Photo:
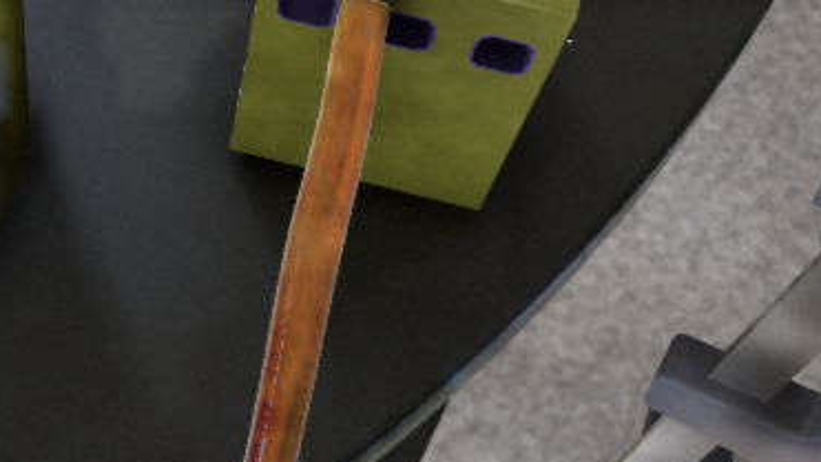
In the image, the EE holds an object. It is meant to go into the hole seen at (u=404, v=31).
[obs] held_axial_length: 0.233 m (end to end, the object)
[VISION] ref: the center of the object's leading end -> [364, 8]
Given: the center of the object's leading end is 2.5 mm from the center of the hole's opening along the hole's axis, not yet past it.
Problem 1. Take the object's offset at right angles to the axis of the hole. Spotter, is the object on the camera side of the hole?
Yes

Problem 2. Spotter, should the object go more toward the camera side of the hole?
No

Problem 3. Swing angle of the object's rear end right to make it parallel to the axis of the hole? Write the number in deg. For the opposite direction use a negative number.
-1

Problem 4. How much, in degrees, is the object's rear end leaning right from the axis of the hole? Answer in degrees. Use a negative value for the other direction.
+1

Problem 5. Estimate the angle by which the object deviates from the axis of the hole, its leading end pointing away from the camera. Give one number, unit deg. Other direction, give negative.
+6

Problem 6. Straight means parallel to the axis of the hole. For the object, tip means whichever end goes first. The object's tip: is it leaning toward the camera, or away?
away
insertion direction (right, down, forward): [0.23, -0.90, 0.37]
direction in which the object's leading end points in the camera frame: [0.20, -0.86, 0.46]
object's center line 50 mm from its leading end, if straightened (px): [313, 229]
